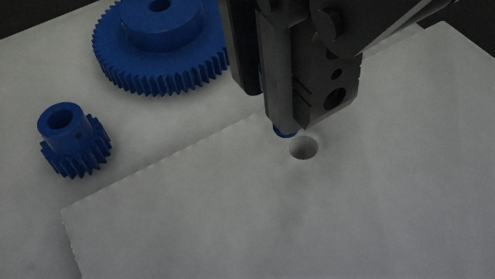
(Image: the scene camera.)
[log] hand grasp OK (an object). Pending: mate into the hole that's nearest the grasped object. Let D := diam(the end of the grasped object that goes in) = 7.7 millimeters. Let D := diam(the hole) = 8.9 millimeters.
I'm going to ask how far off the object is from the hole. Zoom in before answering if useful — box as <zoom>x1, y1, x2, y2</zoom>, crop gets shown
<zoom>240, 80, 340, 180</zoom>
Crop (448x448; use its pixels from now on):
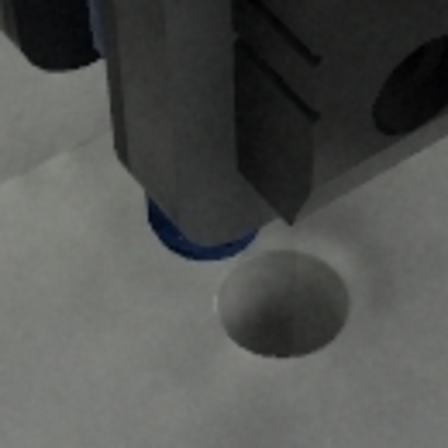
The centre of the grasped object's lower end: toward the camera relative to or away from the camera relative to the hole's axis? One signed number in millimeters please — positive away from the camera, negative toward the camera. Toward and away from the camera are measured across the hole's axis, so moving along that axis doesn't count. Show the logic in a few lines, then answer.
Bottom at (205, 215), hole at (281, 301)
Gap along the axis ≈ 7.9 mm
Pushed straight in, it lands at (208, 285)
Its miss has a component of 17.7 px away from the camera
Scale that way ≈ 11.66 px/mm
Offset = 17.7 / 11.66 = 1.5 mm
=> 1.5
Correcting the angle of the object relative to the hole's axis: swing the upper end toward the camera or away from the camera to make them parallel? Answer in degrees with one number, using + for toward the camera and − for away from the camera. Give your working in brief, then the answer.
Bottom at (205, 215)
10 mm back along its center line: (199, 118)
If it were straight, that would be at (200, 118)
The difference has a component of 0.4 px toward the camera
At about 12.06 px/mm, that's 0.4 / 12.06 = 0.0 mm
Its upper end leans asin(0.0 / 10) = 0° that way
=> 0
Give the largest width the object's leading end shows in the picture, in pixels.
115 px
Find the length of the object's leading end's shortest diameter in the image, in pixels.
91 px
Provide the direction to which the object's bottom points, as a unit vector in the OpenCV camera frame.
[0.10, 0.59, 0.80]
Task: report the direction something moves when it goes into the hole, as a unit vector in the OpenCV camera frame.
[0.09, 0.60, 0.80]
